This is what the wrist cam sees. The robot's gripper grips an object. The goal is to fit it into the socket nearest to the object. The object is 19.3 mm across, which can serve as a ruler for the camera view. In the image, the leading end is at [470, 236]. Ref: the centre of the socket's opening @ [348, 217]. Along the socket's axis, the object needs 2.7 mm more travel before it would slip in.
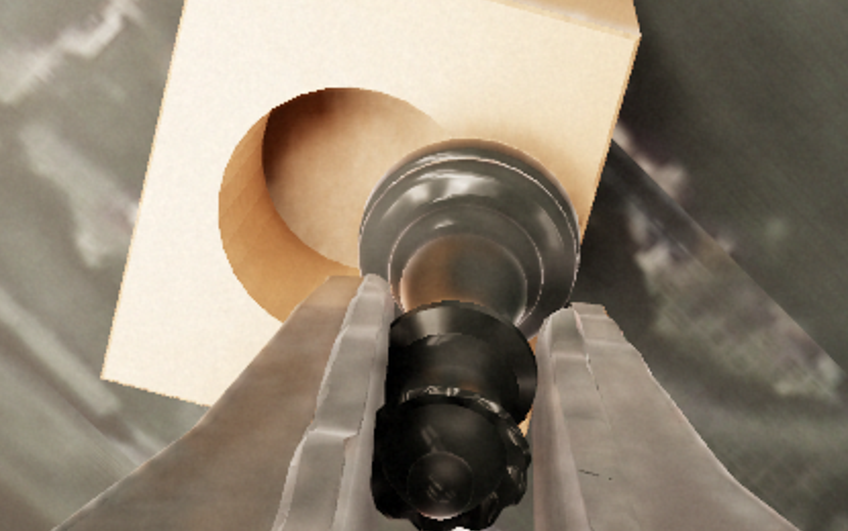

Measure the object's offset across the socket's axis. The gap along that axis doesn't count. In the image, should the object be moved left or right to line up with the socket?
Left
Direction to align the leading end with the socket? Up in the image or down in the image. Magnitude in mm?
1.0 mm up
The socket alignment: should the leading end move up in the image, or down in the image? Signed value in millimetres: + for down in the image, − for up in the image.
-1.0
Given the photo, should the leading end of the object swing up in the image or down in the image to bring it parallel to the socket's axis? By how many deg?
12 degrees down
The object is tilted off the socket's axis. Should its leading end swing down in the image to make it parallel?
Yes
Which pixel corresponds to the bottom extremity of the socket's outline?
[352, 343]
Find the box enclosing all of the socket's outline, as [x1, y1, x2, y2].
[217, 87, 480, 342]
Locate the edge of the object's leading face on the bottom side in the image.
[472, 332]
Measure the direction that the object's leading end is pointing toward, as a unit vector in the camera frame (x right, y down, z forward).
[0.03, -0.46, 0.89]
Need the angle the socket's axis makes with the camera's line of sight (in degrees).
15
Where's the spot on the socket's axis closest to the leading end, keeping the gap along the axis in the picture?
[345, 224]
